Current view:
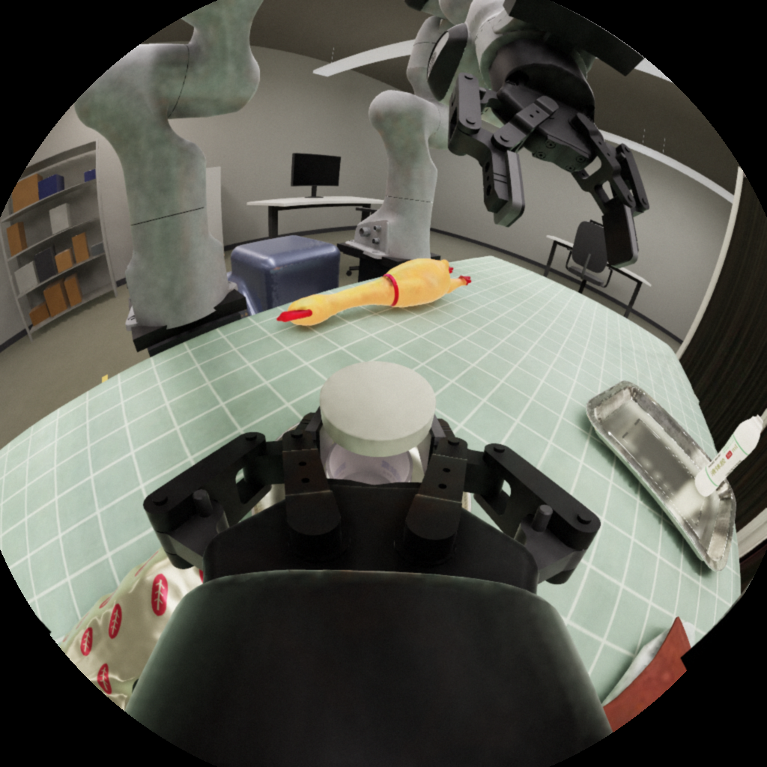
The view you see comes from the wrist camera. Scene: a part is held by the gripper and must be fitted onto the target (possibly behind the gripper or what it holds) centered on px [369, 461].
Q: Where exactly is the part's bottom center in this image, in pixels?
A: (377, 412)

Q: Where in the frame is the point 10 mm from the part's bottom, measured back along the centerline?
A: (377, 396)

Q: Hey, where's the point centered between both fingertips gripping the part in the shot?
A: (375, 426)

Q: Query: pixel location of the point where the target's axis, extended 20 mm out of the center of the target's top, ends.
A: (372, 436)

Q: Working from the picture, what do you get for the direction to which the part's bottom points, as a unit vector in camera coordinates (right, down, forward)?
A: [-0.05, 0.77, 0.63]

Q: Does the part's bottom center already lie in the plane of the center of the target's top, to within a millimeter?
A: No

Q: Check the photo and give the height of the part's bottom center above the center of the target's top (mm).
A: 26.0

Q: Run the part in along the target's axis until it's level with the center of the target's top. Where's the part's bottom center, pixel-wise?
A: (372, 446)

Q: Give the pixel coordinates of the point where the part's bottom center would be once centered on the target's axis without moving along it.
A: (374, 428)

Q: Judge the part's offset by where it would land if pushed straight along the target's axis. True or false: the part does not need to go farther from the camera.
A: True
